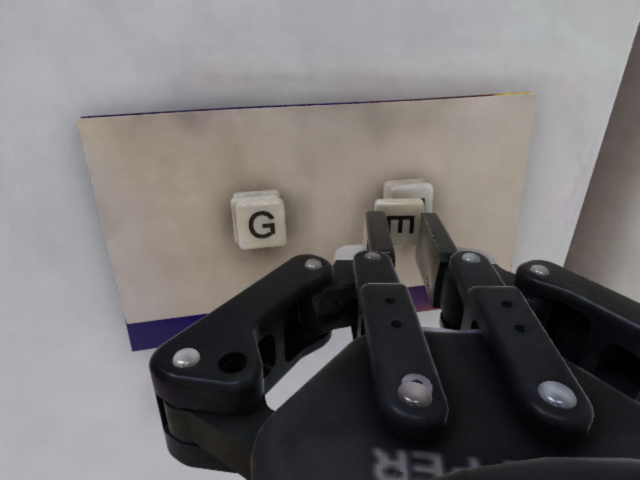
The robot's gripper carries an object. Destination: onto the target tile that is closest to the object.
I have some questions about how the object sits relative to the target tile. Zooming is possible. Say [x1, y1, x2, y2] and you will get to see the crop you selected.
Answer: [310, 110, 490, 290]
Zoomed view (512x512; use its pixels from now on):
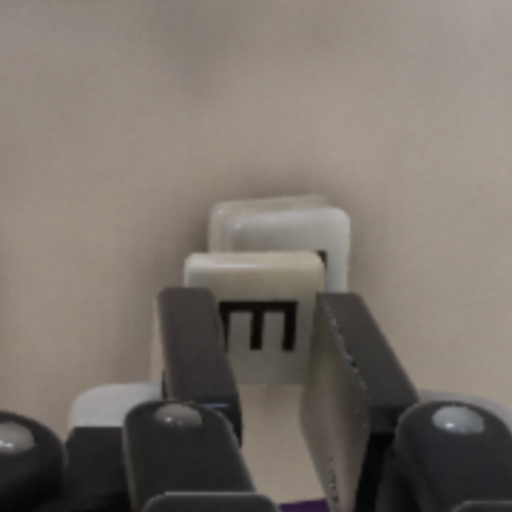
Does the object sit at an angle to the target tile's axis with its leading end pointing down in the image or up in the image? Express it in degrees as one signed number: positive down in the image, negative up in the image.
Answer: -5.3
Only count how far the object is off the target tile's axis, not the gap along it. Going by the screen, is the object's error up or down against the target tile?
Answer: The error is down on the screen.
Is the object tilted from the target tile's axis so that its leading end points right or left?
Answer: Right
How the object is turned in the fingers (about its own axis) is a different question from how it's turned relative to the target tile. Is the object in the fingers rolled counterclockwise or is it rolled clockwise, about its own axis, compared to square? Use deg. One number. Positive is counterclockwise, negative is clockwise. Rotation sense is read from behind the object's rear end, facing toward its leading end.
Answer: 1.9
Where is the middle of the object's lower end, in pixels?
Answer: [249, 313]
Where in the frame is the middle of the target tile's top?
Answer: [291, 278]
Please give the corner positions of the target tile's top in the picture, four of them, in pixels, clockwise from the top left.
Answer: [233, 222], [353, 211], [346, 331], [230, 343]
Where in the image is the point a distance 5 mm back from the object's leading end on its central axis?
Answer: [253, 327]
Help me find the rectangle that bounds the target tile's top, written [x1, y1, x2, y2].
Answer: [230, 211, 353, 343]
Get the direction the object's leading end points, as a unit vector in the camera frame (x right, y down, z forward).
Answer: [0.04, -0.44, 0.90]
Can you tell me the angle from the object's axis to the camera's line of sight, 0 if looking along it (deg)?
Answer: 24.7 degrees
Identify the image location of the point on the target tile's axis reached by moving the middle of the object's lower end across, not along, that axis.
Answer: [317, 297]
